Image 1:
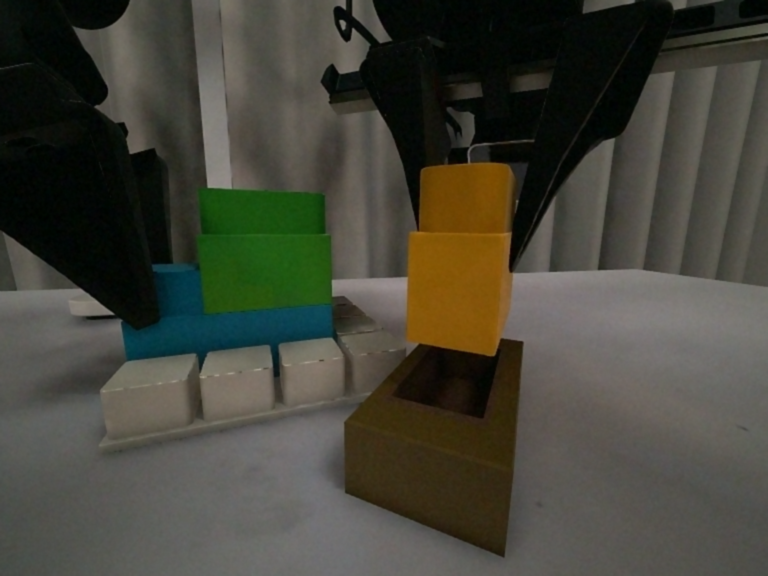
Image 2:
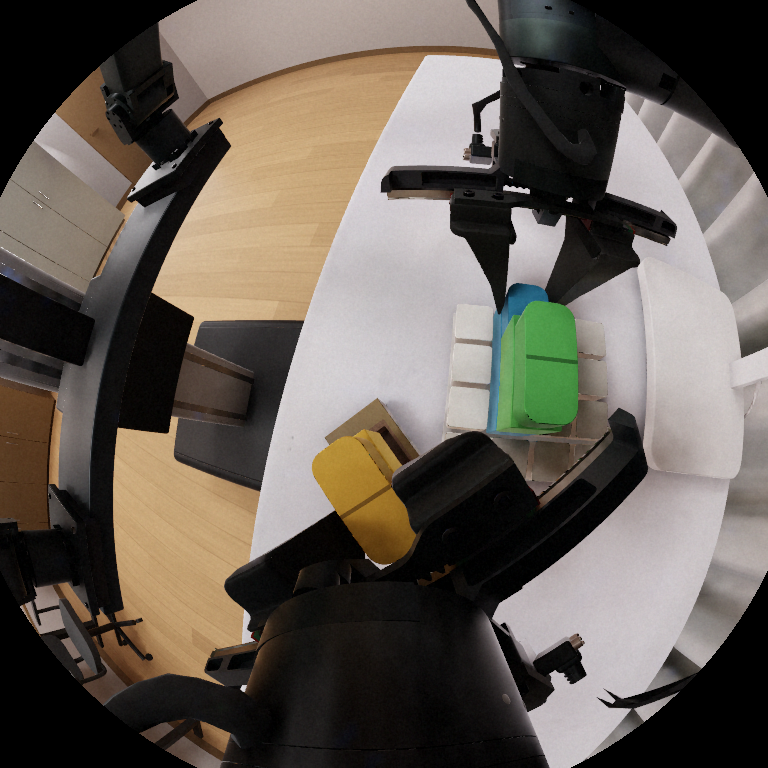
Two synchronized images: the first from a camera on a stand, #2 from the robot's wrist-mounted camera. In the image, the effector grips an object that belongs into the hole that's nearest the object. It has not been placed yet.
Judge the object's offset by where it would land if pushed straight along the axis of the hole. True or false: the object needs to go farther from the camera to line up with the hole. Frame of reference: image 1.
False

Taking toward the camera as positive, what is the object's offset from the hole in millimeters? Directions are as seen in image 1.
-3 mm

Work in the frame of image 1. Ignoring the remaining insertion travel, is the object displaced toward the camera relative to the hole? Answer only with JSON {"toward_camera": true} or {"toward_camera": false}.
{"toward_camera": false}

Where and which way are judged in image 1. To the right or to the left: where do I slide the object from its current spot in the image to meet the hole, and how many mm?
To the left, 3 mm
